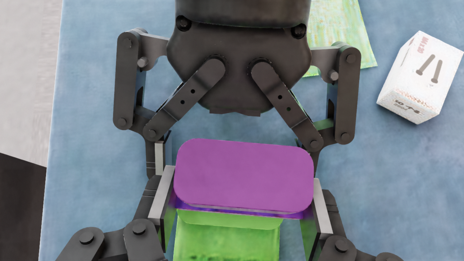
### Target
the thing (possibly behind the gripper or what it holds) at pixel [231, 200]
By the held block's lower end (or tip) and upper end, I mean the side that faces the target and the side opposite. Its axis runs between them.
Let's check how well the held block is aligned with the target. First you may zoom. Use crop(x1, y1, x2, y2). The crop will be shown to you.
crop(100, 61, 300, 261)
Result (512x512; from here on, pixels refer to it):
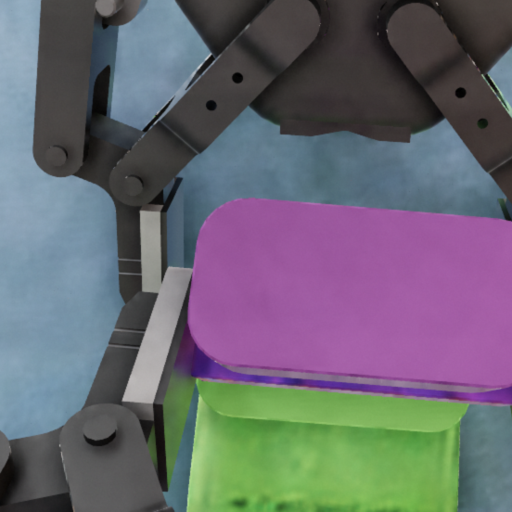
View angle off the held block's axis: 7°

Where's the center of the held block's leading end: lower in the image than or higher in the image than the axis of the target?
Higher

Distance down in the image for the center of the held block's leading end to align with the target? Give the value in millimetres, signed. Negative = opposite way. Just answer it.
8

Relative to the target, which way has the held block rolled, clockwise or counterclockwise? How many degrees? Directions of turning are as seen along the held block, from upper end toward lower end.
0°
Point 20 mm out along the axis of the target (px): (339, 350)
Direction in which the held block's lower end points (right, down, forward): [-0.02, 0.27, 0.96]
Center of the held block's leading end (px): (356, 318)

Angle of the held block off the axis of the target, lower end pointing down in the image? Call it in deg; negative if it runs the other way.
0
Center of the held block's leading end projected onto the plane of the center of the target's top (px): (355, 321)
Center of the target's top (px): (336, 356)
